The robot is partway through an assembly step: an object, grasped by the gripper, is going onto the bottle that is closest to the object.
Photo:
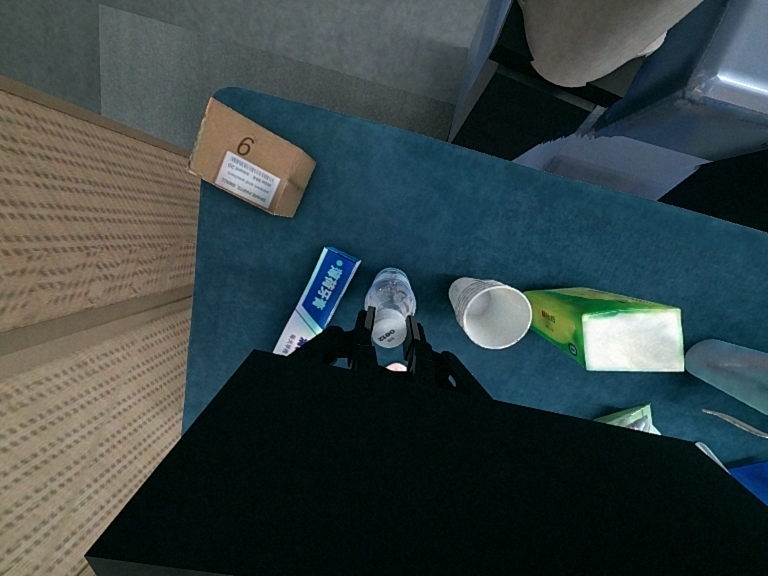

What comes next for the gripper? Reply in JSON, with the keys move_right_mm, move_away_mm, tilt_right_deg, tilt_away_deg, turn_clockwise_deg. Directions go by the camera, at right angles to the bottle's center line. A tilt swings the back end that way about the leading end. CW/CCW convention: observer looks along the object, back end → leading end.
{"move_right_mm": 0.3, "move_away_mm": -0.2, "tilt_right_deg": -2, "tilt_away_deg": -11, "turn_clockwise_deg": 0}

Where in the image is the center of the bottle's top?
(389, 319)

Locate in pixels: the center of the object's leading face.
(388, 323)

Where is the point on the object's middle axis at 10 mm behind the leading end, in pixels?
(388, 329)

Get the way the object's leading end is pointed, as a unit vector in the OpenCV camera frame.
[0.02, -0.41, 0.91]

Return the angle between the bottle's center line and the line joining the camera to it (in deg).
21

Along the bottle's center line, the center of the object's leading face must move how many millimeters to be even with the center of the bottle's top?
Can't tell exactly from this far: roughly 0 to 18 mm. A closer look would settle it.

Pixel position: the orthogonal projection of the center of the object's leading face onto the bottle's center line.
(388, 323)

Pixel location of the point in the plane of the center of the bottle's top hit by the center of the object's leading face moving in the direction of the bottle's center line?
(388, 319)
